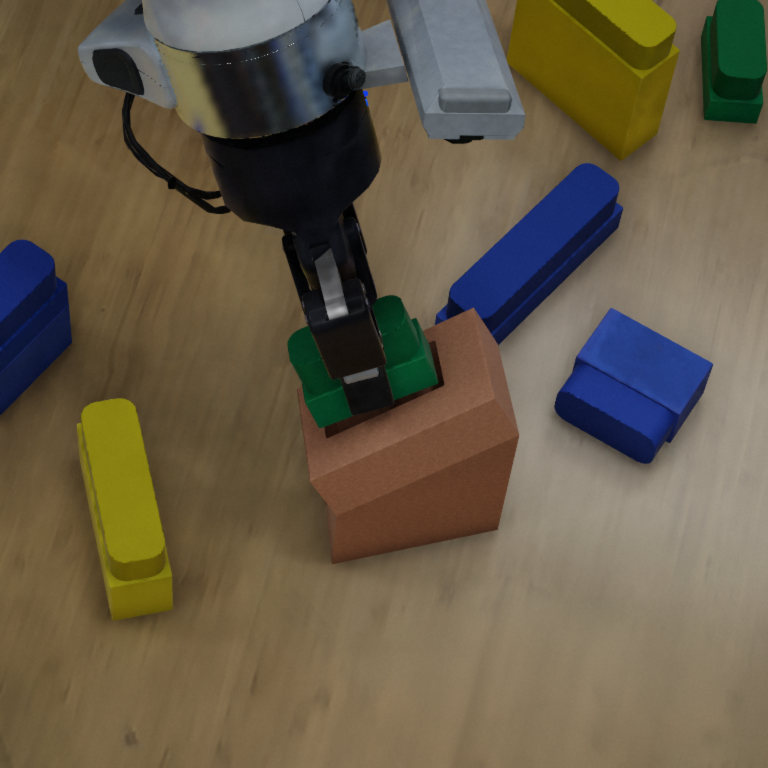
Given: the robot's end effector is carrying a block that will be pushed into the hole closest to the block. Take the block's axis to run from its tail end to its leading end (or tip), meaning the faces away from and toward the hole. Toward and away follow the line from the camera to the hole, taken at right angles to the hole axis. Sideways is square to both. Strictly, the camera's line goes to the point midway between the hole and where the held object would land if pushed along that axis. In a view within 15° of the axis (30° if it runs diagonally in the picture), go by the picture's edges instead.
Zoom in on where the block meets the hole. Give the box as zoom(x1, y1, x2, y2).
zoom(290, 300, 510, 520)
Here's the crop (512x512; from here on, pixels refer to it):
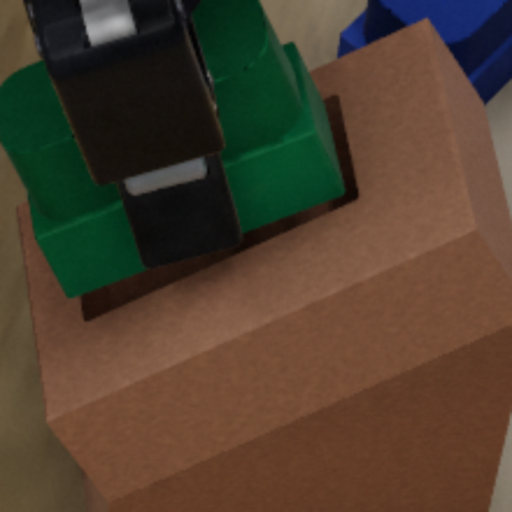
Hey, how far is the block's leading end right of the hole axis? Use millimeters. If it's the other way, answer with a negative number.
-1.7
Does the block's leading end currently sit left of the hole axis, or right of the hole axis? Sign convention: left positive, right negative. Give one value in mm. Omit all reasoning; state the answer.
1.7
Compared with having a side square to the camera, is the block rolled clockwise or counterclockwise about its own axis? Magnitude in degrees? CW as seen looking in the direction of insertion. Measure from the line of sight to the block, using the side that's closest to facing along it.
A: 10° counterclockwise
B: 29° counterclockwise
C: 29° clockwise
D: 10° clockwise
D
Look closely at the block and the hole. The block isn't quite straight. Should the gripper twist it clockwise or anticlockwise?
clockwise
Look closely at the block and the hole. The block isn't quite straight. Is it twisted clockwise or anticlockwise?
anticlockwise
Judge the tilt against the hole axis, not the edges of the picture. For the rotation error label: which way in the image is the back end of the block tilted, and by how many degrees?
Right, 7°
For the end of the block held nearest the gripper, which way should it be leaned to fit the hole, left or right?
left
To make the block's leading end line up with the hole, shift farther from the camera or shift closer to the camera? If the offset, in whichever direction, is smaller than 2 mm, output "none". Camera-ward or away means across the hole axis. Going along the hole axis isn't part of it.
none
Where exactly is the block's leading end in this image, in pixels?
[196, 200]
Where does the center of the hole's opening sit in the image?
[211, 207]
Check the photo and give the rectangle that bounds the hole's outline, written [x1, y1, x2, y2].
[67, 92, 360, 323]
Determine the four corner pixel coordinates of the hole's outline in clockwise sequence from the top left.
[67, 216], [337, 92], [360, 198], [84, 323]
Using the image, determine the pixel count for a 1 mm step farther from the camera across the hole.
3.1
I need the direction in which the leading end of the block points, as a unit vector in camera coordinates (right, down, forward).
[0.35, 0.69, 0.63]
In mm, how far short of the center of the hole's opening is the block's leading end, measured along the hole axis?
4.4 mm
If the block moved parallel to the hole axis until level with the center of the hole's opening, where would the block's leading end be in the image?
[206, 213]
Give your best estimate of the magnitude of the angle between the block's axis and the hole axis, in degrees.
7°
